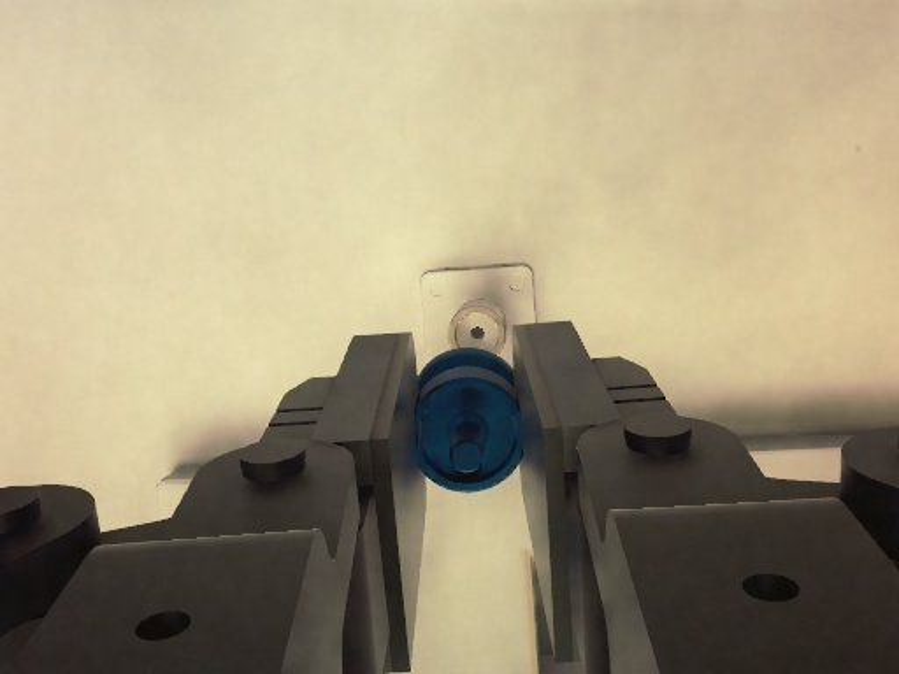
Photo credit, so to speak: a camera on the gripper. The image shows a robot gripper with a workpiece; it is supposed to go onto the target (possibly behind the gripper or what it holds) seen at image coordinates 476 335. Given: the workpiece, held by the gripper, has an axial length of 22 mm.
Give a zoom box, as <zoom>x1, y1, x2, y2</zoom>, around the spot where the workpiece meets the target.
<zoom>300, 240, 590, 530</zoom>
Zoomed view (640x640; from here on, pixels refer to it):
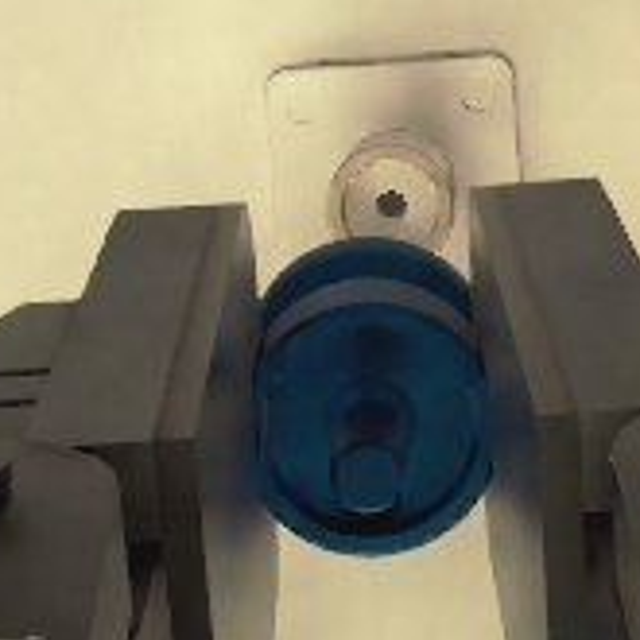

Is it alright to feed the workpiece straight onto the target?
Not yet. Swing the workpiece's rear end 4° to the left and 7° toward the top of the picture, pivoting on its leading end. Shift the workpiece 6.9 mm toward the top of the picture. Then guide it straight on.
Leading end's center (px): (371, 351)
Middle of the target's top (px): (388, 209)
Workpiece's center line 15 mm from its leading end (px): (371, 431)
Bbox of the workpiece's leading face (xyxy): [247, 234, 494, 467]
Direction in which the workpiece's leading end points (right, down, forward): [0.02, -0.21, 0.98]

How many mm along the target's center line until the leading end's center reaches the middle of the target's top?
Unclear from nearly end-on: roughly 3 to 19 mm. A side view would help.
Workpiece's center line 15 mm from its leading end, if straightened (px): (353, 397)
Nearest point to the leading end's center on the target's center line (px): (376, 230)
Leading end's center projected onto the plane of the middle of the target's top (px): (383, 320)
